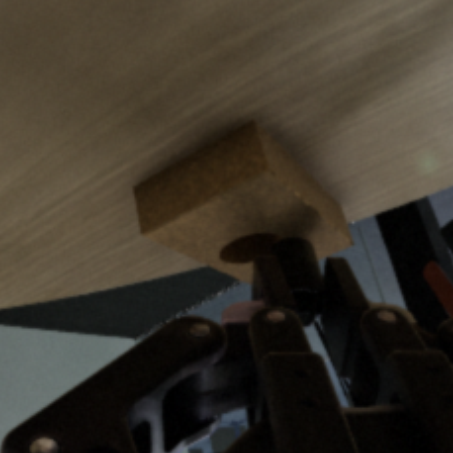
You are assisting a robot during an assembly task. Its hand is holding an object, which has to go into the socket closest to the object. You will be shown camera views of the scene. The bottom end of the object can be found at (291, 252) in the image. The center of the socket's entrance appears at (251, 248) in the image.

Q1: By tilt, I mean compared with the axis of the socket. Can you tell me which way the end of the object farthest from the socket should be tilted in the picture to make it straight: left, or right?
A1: Right
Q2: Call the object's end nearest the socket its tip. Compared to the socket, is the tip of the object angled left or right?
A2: Right.
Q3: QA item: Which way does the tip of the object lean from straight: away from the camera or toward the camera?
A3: The tip leans 20.5° away from the camera.
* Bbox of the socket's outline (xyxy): [219, 232, 282, 263]
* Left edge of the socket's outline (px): (219, 258)
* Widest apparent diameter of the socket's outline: 66 px
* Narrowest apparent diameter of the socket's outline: 27 px
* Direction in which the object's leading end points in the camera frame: [0.01, -0.75, 0.66]
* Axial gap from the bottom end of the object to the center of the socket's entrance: 6.2 mm
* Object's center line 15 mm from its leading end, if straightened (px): (303, 293)
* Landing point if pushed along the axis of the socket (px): (287, 236)
